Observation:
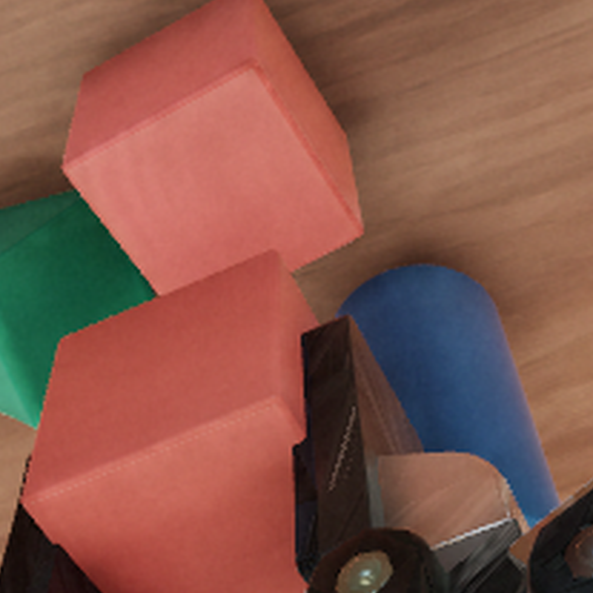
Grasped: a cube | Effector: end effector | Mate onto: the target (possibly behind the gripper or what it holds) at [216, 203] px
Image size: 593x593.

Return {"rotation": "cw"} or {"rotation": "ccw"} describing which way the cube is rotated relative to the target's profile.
{"rotation": "cw"}
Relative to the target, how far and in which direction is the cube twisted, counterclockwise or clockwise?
It's twisted 5° clockwise.
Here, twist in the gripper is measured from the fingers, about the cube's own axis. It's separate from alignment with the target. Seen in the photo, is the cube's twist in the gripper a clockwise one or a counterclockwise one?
It's a clockwise twist.
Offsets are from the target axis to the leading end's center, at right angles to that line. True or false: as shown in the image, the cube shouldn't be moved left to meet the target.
False
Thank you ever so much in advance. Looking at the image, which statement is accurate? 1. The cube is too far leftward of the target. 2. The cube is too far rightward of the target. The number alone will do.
2
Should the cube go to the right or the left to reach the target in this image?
The left
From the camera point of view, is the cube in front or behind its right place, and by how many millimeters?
Behind, 11.9 mm
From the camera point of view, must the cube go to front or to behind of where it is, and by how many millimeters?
To front, 11.9 mm
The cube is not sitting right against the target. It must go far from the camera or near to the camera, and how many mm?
Near to the camera, by 11.9 mm.
